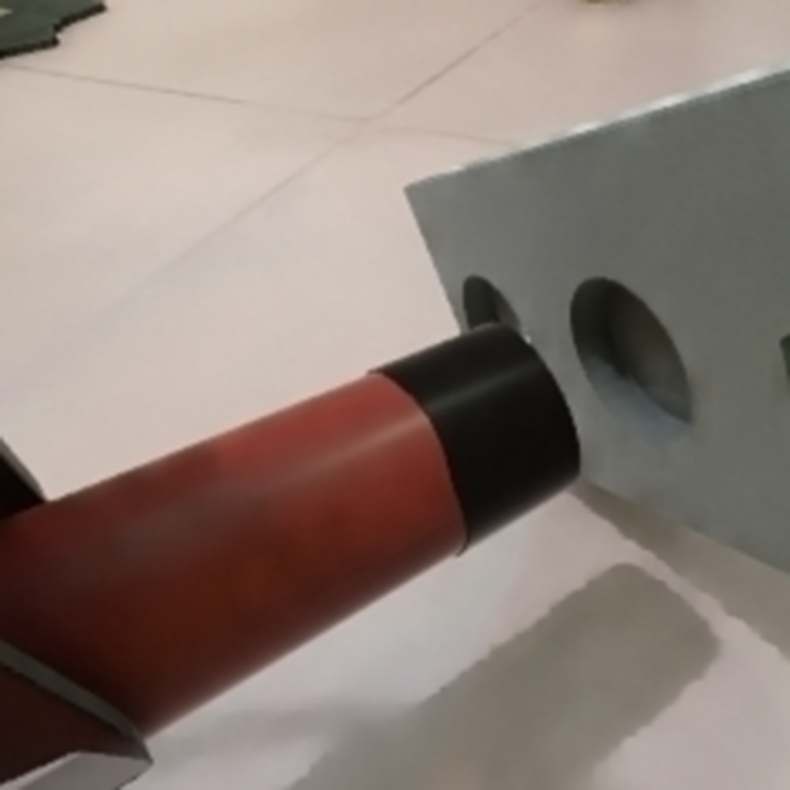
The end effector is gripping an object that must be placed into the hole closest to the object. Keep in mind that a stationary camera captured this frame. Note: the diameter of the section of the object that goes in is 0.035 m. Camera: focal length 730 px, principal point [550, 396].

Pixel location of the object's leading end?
[524, 408]
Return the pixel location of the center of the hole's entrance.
[626, 364]
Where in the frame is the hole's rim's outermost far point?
[590, 384]
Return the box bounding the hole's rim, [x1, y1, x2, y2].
[570, 277, 692, 447]
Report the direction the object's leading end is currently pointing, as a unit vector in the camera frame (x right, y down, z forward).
[0.80, -0.40, 0.44]
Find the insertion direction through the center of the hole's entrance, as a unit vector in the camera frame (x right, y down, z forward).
[0.81, -0.45, 0.38]
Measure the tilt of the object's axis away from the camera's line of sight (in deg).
66.0
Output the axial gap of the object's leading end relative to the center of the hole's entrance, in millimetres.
23
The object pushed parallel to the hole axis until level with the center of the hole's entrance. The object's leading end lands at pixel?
[618, 356]
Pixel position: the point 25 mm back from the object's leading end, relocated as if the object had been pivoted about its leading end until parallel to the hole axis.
[407, 472]
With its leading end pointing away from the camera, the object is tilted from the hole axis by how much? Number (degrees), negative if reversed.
3.6
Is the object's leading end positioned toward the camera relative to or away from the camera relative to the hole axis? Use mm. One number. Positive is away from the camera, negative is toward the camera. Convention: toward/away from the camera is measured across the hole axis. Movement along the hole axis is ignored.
1
